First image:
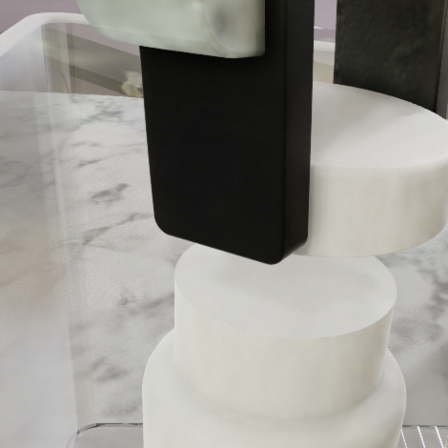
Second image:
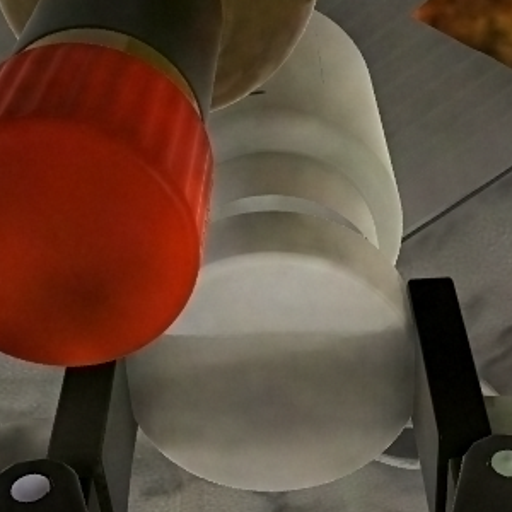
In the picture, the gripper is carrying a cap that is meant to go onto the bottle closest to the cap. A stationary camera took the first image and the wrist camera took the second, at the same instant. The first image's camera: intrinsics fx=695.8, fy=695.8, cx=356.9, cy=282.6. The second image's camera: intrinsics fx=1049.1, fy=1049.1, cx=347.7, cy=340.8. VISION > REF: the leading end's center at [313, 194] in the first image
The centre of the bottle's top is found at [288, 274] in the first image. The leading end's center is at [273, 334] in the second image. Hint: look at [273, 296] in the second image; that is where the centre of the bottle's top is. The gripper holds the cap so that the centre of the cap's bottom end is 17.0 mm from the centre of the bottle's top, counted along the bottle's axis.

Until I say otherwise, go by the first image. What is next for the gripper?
Move the cap 3 mm to the left and 2 mm further from the camera. Then push it straight on.
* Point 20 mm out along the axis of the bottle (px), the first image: [298, 172]
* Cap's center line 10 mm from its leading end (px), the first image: [319, 137]
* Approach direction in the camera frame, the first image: [-0.13, 0.86, 0.49]
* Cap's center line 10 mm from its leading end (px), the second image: [274, 370]
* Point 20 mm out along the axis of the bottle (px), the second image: [274, 360]
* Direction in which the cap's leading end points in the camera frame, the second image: [-0.07, -0.57, 0.82]
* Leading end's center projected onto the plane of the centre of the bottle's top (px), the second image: [272, 280]
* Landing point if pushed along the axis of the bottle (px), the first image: [303, 280]
